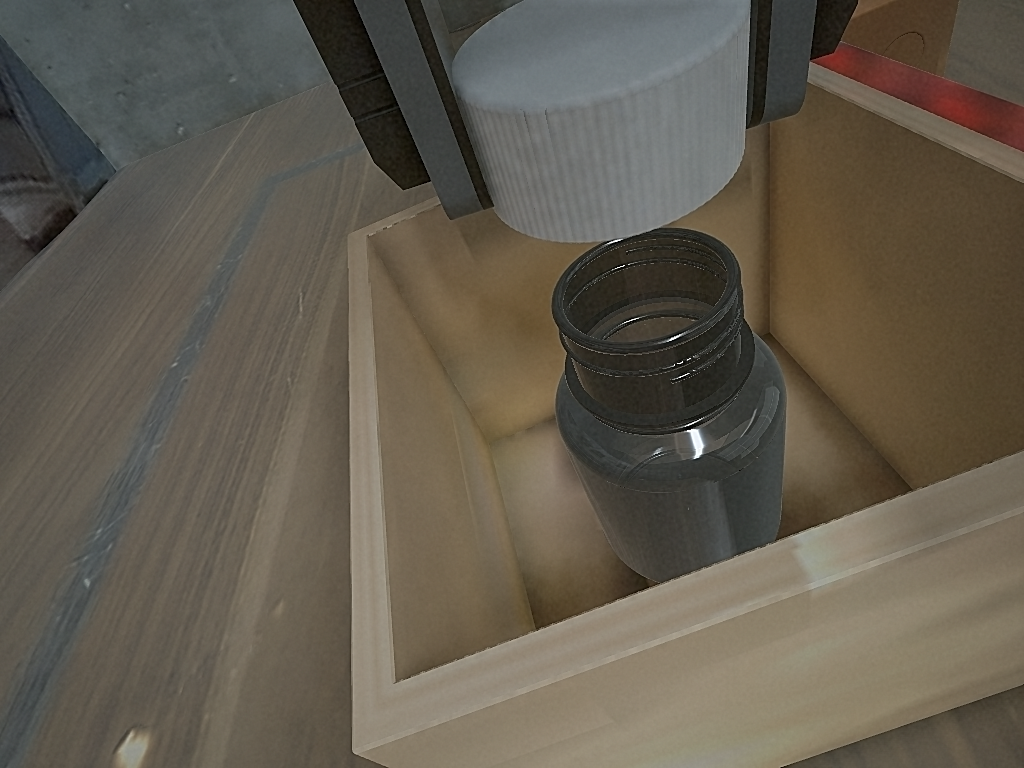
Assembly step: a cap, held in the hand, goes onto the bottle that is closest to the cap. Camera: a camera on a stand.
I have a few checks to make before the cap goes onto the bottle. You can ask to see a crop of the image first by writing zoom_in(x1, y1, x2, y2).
zoom_in(360, 0, 930, 570)
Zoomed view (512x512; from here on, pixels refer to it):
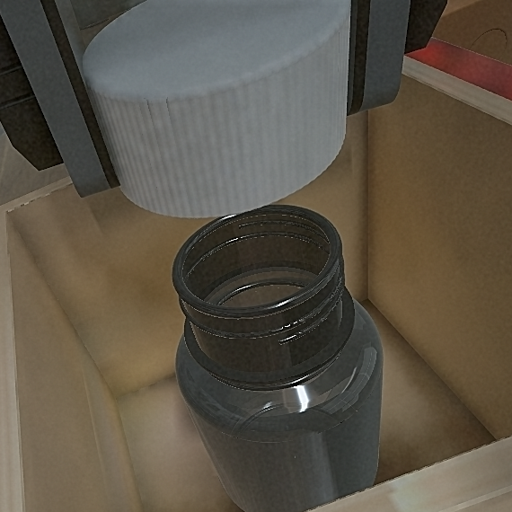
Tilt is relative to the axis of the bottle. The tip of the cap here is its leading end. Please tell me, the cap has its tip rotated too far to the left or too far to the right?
Too far to the left.
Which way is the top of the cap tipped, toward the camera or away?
toward
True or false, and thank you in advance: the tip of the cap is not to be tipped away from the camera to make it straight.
True
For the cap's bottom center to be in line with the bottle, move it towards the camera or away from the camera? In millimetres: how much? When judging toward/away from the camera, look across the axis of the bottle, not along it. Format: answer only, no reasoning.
Away, 0.3 mm
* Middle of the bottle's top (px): [251, 252]
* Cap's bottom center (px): [223, 145]
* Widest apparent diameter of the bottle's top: 176 px
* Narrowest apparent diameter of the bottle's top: 106 px
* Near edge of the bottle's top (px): [264, 311]
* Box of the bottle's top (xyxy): [170, 202, 342, 313]
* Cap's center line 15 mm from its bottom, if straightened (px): [203, 48]
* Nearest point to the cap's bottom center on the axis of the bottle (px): [229, 143]
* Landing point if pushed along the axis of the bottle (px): [247, 254]
